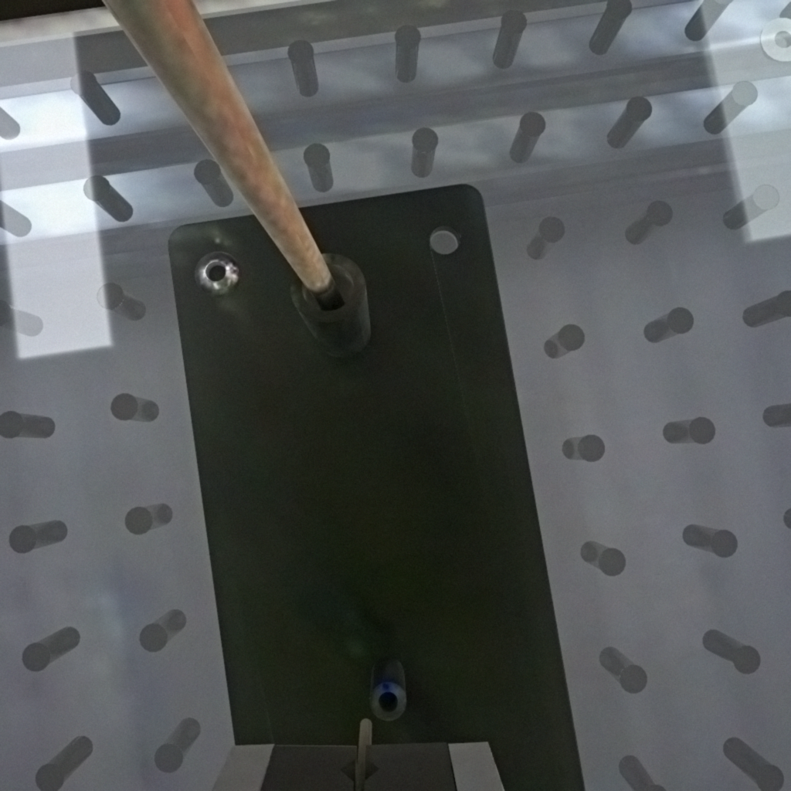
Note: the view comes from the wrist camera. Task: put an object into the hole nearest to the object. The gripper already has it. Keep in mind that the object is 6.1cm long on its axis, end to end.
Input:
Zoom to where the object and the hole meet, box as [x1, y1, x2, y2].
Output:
[270, 621, 440, 791]
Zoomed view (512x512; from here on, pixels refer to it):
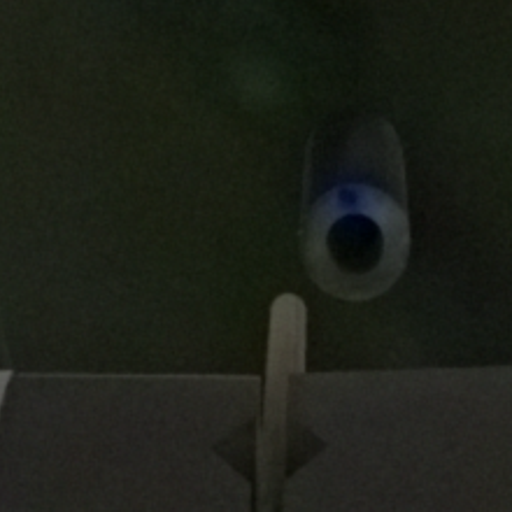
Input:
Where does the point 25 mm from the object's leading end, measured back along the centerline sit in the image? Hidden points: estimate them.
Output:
(278, 499)
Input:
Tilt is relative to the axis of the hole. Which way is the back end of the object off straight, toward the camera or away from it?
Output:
Toward the camera, by 3°.
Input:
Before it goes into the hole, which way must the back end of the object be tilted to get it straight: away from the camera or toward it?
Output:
The back end must be tilted 3° away from the camera.
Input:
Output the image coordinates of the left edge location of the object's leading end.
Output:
(270, 310)
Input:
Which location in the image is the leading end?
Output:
(288, 310)
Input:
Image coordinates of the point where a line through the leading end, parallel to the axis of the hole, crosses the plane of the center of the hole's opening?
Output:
(293, 244)
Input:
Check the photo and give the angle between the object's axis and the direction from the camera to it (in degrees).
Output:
18°
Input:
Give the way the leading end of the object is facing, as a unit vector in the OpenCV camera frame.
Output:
[-0.03, 0.14, 0.99]
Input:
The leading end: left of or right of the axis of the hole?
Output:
left
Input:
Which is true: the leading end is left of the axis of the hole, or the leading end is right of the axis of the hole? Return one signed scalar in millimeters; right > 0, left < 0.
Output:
-3.8
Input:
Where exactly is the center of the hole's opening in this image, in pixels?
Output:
(355, 244)
